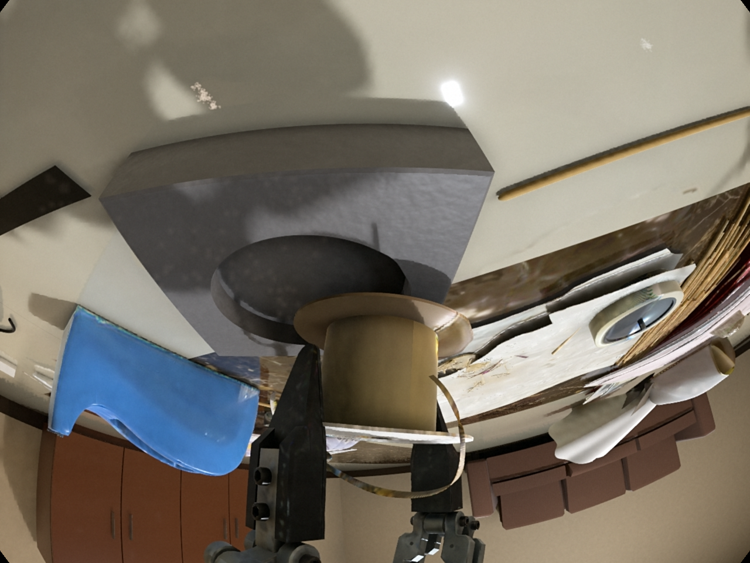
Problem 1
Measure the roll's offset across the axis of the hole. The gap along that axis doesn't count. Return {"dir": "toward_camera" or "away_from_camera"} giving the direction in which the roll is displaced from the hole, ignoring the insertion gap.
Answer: {"dir": "away_from_camera"}
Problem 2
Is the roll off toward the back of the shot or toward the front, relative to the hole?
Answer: Toward the back
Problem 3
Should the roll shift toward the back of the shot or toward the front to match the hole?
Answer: Toward the front
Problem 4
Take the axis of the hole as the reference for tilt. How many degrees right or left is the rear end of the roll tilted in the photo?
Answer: 10° left.
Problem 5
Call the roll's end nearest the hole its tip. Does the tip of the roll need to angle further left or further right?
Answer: Further left
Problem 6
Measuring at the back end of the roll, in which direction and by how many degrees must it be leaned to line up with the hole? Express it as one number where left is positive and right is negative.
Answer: -10°
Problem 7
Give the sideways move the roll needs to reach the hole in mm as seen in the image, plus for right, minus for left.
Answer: -29.1 mm
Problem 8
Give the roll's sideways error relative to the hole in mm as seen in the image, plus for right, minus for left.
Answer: +29.1 mm
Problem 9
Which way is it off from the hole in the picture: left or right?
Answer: Right
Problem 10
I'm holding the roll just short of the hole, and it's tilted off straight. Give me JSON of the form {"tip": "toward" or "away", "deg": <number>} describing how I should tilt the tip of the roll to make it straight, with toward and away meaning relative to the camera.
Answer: {"tip": "away", "deg": 5}
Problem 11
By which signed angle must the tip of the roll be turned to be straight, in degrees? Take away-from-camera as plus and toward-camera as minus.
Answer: +5°
